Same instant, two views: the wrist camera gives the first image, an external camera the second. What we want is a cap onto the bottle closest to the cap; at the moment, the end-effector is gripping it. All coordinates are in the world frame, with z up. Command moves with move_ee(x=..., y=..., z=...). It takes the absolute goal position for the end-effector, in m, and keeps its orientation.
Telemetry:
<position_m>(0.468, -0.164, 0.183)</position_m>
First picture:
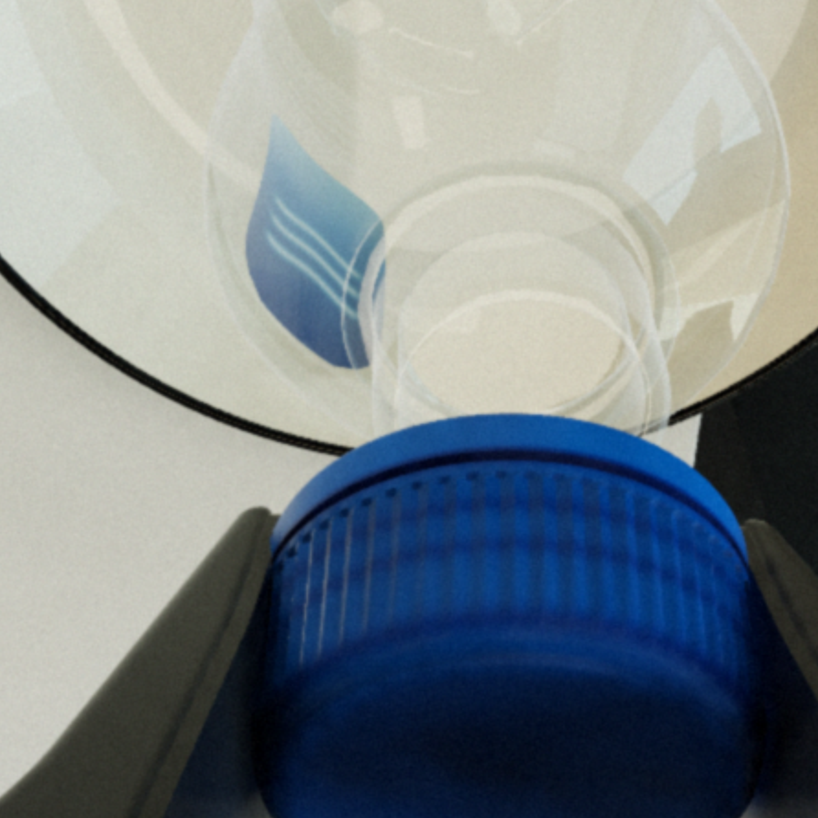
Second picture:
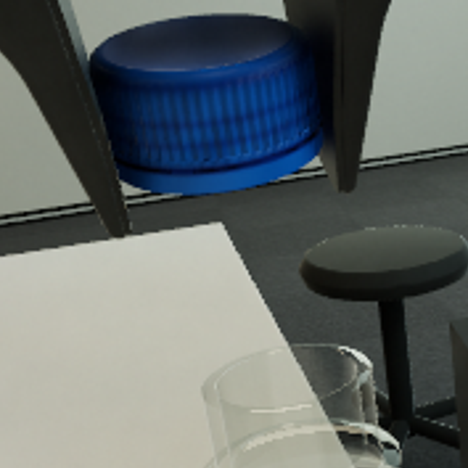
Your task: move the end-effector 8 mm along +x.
move_ee(x=0.476, y=-0.164, z=0.183)
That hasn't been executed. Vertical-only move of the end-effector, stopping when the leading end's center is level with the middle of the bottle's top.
move_ee(x=0.468, y=-0.164, z=0.148)
